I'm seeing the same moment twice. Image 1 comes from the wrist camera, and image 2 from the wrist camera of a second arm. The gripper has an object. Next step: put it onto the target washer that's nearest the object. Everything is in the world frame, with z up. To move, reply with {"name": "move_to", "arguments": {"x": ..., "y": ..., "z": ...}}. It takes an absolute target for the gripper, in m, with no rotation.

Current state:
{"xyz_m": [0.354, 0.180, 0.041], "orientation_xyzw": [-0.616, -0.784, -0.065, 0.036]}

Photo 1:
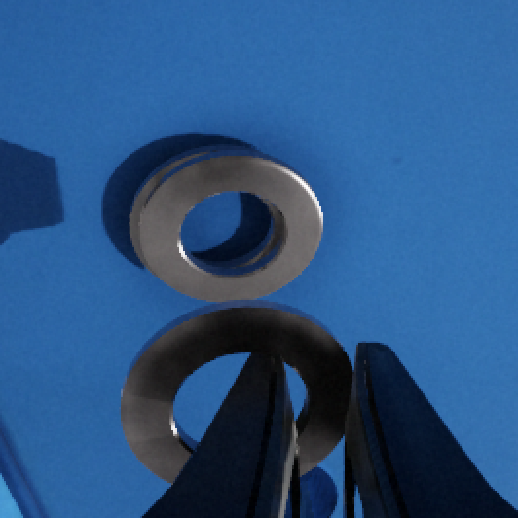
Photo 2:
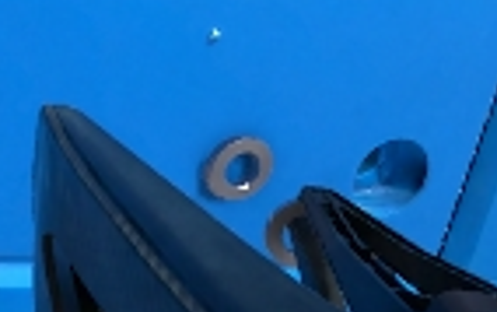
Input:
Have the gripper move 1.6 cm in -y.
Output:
{"name": "move_to", "arguments": {"x": 0.354, "y": 0.164, "z": 0.041}}
